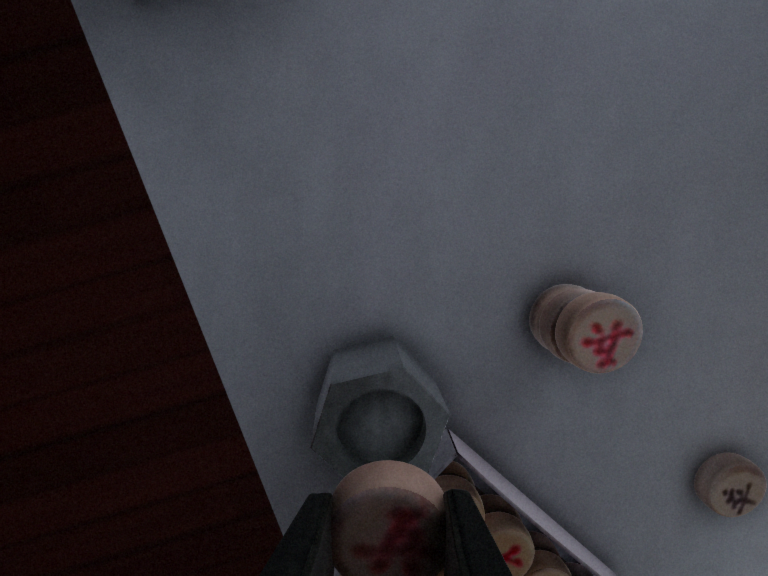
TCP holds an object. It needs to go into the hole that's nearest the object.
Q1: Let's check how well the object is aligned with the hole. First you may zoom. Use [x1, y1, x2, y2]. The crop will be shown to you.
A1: [250, 270, 550, 570]
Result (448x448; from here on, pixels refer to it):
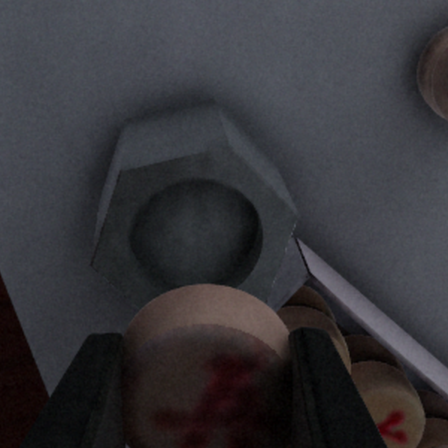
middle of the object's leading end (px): (207, 357)
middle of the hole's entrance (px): (195, 241)
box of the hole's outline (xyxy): [126, 177, 263, 302]
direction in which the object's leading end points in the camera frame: [0.03, -0.20, 0.98]
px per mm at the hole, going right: 4.6
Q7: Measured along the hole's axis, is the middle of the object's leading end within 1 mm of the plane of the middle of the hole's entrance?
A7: no
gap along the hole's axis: 43.0 mm
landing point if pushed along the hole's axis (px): (188, 215)
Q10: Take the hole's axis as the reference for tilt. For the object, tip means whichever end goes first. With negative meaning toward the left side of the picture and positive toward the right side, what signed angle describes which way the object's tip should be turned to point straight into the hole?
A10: -6.3°
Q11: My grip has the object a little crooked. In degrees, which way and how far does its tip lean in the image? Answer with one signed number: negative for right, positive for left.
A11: -6.3°
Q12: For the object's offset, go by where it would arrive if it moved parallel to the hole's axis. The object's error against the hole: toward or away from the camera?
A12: Toward
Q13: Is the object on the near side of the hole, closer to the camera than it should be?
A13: Yes
